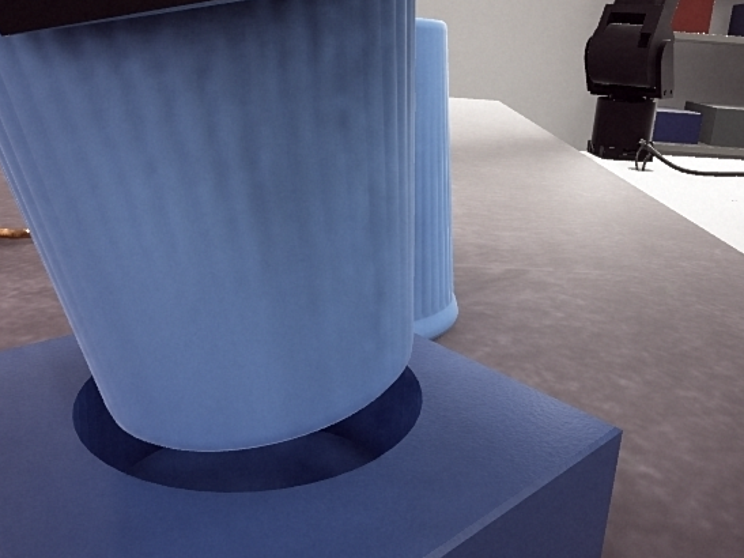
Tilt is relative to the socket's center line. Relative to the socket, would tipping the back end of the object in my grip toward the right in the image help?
Yes

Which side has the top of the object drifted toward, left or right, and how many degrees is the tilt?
Left, 10°

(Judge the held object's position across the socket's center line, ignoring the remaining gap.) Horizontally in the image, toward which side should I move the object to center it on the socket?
The left.

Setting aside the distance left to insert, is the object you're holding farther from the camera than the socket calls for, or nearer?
Nearer

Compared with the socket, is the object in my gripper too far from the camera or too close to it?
It's too close to the camera.

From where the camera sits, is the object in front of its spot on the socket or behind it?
in front
